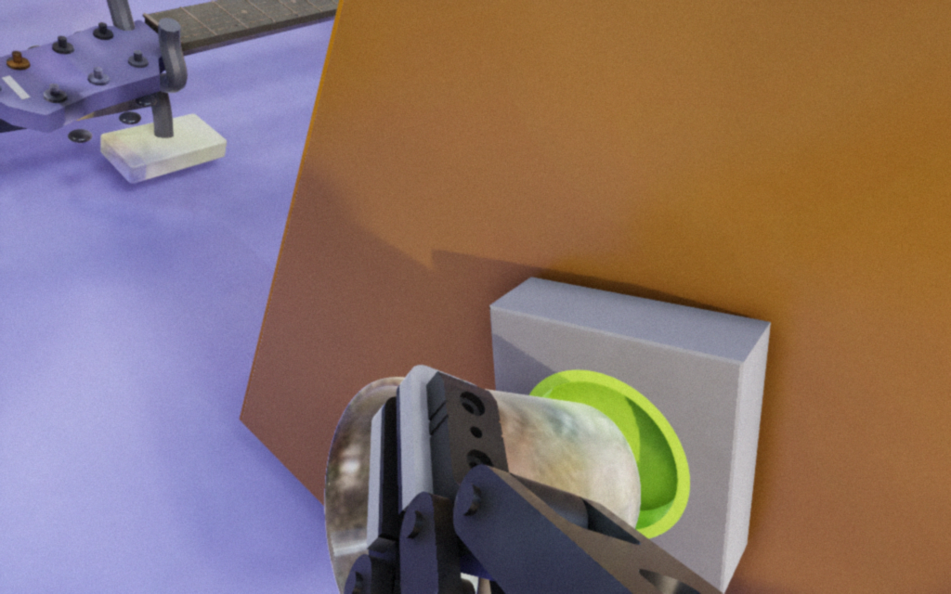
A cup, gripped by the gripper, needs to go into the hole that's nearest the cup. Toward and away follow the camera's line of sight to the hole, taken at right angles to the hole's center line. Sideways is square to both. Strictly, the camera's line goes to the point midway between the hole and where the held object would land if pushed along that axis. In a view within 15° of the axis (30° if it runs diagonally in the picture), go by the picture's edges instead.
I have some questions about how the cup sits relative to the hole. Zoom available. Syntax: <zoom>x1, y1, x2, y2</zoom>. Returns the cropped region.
<zoom>470, 304, 760, 594</zoom>
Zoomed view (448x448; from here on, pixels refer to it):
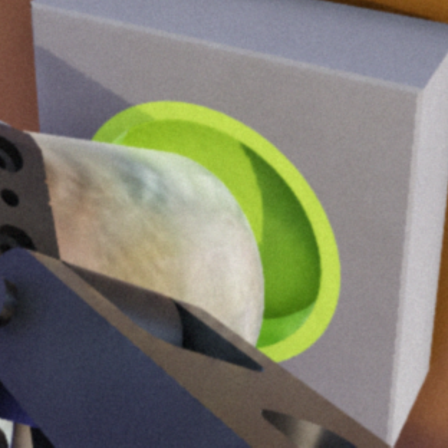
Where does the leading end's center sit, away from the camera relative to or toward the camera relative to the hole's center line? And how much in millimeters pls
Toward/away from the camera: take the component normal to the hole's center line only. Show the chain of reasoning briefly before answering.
Leading end at (172, 274), hole at (200, 237)
Gap along the axis ≈ 15.4 mm
Pushed straight in, it lands at (204, 235)
Its miss has a component of 3.5 px toward the camera
Scale that way ≈ 3.2 px/mm
Offset = 3.5 / 3.2 = 1.1 mm
Answer: 1.1 mm toward
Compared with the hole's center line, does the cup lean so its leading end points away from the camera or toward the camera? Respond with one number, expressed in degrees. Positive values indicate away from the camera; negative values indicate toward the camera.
10
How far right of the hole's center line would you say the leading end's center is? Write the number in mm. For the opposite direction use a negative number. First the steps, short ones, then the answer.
Leading end at (172, 274), hole at (200, 237)
Gap along the axis ≈ 15.4 mm
Pushed straight in, it lands at (204, 235)
Its miss has a component of 2.3 px right
Scale that way ≈ 4.63 px/mm
Offset = 2.3 / 4.63 = 0.5 mm
Answer: 0.5
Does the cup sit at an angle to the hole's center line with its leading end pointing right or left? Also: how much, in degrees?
23° right
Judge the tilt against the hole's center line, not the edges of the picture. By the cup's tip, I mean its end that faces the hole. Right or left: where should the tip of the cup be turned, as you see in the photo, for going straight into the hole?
left
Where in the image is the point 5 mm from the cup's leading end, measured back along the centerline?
(156, 278)
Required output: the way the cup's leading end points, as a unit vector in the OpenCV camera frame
[0.75, 0.01, 0.66]
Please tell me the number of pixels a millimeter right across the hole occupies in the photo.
4.6
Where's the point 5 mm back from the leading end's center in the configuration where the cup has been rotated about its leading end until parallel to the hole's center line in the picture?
(161, 288)
